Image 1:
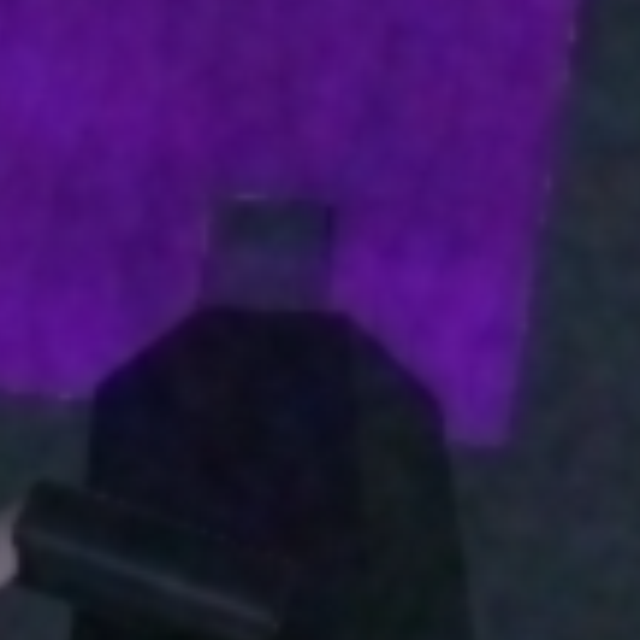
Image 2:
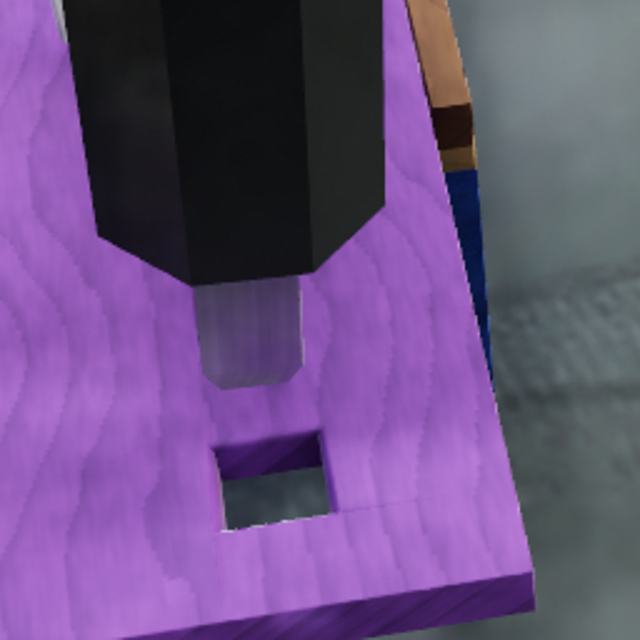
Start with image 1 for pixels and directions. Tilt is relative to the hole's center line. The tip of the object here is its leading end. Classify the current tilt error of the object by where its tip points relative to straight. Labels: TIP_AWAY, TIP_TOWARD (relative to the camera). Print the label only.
TIP_TOWARD
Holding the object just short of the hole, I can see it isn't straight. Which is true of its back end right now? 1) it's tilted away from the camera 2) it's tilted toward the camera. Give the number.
1
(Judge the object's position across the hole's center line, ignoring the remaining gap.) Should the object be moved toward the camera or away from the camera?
away from the camera
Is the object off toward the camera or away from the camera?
toward the camera
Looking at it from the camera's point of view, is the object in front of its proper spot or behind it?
front
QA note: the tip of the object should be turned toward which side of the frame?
Right
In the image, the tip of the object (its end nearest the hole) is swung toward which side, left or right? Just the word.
left
